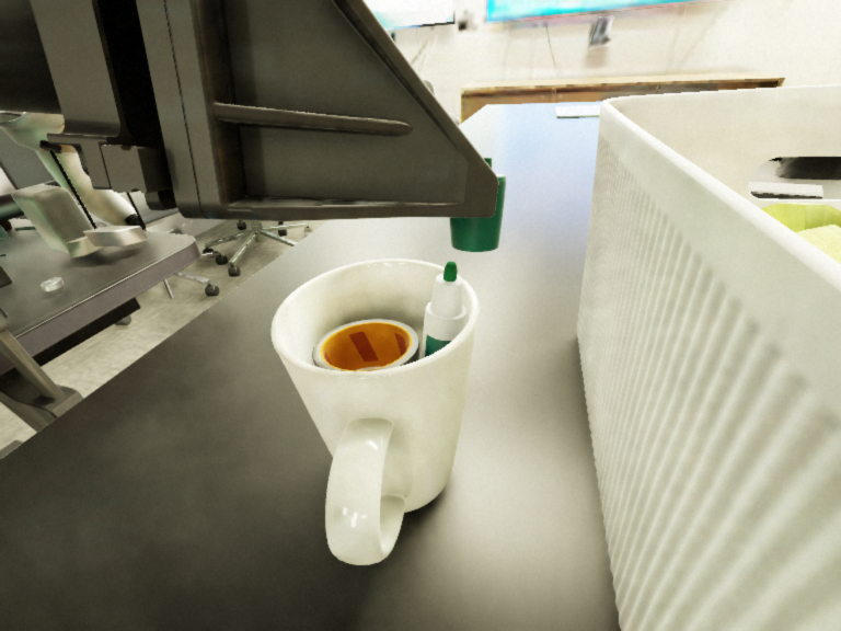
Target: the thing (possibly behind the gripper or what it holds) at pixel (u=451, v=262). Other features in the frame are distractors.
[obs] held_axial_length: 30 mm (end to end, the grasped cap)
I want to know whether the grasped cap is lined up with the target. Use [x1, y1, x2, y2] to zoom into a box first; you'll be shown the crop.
[420, 180, 530, 290]
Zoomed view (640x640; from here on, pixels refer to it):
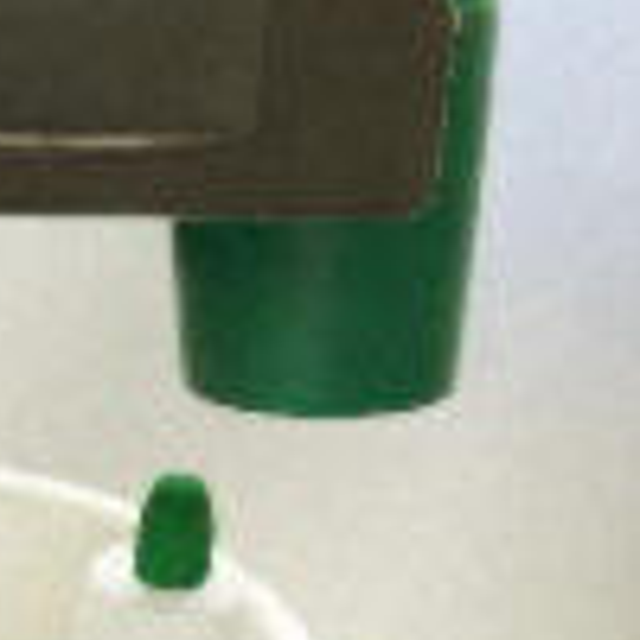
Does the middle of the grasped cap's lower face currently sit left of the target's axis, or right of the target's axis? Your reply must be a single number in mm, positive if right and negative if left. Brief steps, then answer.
Leading end at (317, 387), target at (179, 479)
Gap along the axis ≈ 7.1 mm
Pushed straight on, it lands at (314, 490)
Its miss has a component of 135.3 px right
Scale that way ≈ 15.57 px/mm
Offset = 135.3 / 15.57 = 8.7 mm
Answer: 8.7
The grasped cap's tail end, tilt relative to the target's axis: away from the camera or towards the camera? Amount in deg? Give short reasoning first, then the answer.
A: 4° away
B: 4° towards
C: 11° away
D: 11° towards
If it were straight, the grasped cap would be seen about 66° from end-on
It's seen about 77° from end-on
Its tail end leans 77 - 66 = 11° away from the camera, so its leading end points towards the camera
Answer: C
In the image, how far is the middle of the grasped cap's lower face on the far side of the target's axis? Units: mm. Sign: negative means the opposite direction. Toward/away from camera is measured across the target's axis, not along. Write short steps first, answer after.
Leading end at (317, 387), target at (179, 479)
Gap along the axis ≈ 7.1 mm
Pushed straight on, it lands at (314, 490)
Its miss has a component of 11.1 px towards the camera
Scale that way ≈ 6.98 px/mm
Offset = 11.1 / 6.98 = 1.6 mm
Answer: -1.6
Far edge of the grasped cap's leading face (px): (312, 357)
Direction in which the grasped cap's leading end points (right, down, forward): [0.01, 0.91, 0.41]
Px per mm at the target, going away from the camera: 6.9
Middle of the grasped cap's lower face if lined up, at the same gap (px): (177, 379)
